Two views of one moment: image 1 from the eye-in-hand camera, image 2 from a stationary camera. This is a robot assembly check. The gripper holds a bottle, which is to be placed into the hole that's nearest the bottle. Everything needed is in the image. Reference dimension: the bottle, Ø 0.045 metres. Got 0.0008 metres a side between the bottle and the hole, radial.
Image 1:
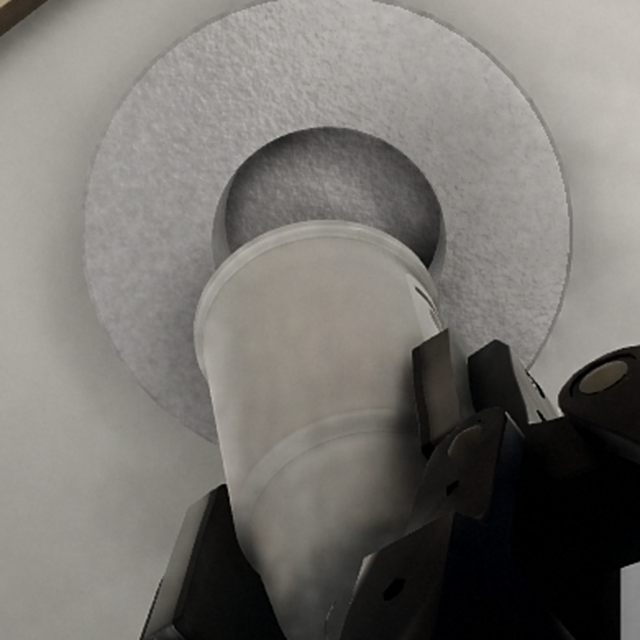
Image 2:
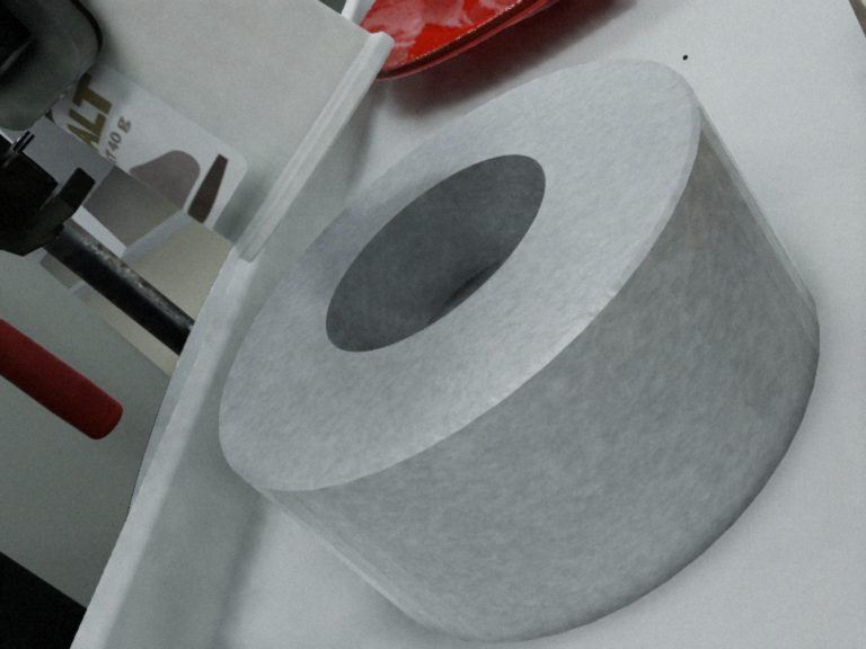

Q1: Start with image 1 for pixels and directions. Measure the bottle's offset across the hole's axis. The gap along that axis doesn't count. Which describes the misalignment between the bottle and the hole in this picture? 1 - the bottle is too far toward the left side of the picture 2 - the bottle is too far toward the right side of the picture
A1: 1

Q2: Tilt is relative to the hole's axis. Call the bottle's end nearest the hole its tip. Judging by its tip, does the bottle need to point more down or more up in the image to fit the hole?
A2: down

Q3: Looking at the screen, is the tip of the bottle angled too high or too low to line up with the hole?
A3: Too high

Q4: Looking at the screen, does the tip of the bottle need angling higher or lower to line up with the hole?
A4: Lower

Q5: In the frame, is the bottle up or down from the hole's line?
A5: It's down from the line in the frame.

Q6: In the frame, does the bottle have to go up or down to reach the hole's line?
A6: It has to go up in the frame.

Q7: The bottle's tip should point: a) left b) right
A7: b

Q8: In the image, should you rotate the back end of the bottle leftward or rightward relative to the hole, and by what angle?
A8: Leftward, 9°
